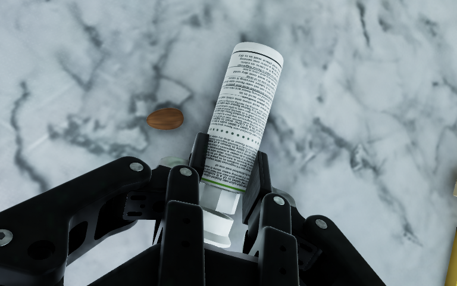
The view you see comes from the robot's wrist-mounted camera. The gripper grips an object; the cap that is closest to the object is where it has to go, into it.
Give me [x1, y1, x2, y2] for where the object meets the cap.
[80, 20, 310, 250]
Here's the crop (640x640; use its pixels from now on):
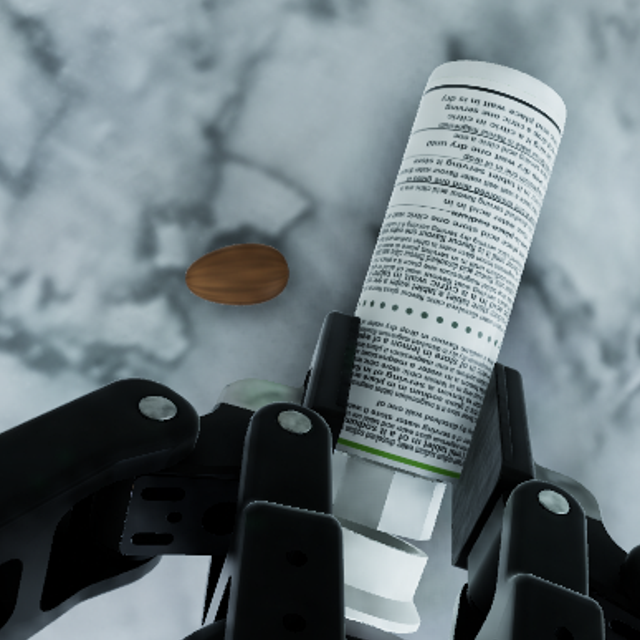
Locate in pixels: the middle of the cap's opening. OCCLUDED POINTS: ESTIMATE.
[358, 526]
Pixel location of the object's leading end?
[370, 521]
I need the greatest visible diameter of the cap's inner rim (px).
132 px
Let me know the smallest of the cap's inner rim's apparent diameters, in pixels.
13 px
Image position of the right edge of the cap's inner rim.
[420, 553]
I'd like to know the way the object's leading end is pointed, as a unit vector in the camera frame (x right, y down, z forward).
[-0.29, 0.95, -0.11]
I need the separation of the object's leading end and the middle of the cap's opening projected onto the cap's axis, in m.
0.0016 m
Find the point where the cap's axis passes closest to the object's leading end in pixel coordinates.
[361, 518]
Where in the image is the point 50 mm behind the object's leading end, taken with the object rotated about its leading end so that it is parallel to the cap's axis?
[471, 282]
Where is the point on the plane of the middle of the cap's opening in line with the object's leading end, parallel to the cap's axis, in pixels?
[367, 529]
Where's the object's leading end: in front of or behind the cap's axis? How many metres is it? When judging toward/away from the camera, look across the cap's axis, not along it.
Can't tell exactly from this view: probably between 0.0010 m in front and 0.0130 m behind. I'd look again from closer, or from another side.
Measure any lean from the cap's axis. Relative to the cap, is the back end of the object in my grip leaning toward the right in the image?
No
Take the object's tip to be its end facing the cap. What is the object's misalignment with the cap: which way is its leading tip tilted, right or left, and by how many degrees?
Right, 6 degrees
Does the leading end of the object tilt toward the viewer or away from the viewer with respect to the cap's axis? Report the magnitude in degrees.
Away, 1°
